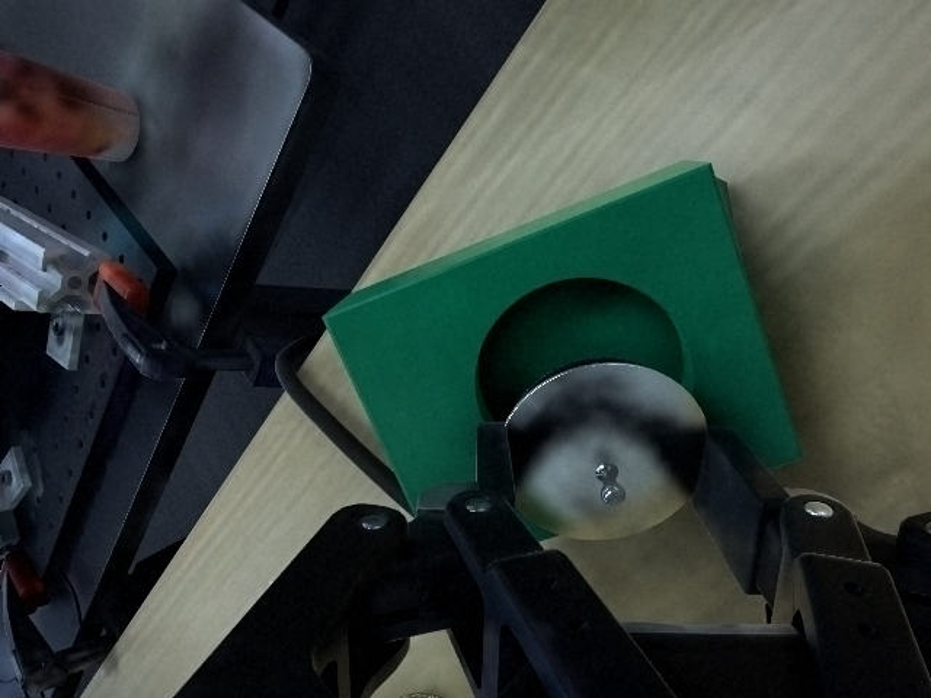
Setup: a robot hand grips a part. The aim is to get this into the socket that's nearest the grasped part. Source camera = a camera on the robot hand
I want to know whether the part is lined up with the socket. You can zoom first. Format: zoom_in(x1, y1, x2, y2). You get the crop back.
zoom_in(290, 150, 830, 690)
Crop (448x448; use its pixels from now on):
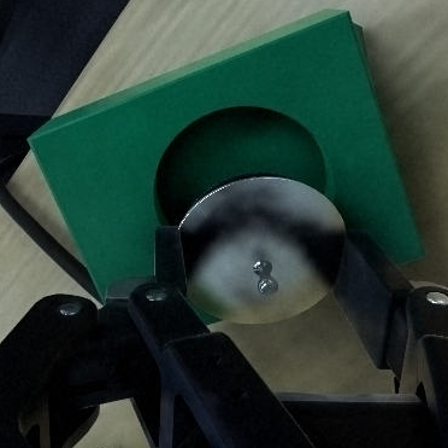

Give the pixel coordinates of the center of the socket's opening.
(242, 194)

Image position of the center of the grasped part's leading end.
(254, 240)

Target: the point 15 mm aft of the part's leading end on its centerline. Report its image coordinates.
(263, 270)

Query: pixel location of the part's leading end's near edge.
(239, 174)

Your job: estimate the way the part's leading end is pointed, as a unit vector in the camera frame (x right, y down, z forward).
[0.01, -0.44, 0.90]

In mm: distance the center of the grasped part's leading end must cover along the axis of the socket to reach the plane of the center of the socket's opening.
4.8 mm

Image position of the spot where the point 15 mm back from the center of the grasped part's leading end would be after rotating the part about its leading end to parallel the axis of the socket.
(260, 262)

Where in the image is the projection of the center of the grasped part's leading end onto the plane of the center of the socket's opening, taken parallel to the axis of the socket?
(253, 234)

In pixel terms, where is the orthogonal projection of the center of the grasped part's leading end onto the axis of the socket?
(243, 200)

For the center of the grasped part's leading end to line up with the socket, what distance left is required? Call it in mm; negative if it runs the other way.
+0.4

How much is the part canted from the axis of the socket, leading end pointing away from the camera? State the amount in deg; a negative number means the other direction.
-11

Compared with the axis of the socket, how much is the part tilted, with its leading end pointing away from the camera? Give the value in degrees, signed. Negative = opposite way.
-11

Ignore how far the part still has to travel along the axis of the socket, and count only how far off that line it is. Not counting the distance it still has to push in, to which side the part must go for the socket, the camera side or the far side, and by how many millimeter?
To the camera side, 13.2 mm.

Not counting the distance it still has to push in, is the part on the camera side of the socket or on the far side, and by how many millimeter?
On the far side, 13.2 mm.

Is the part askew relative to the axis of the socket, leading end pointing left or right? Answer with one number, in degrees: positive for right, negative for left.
-1
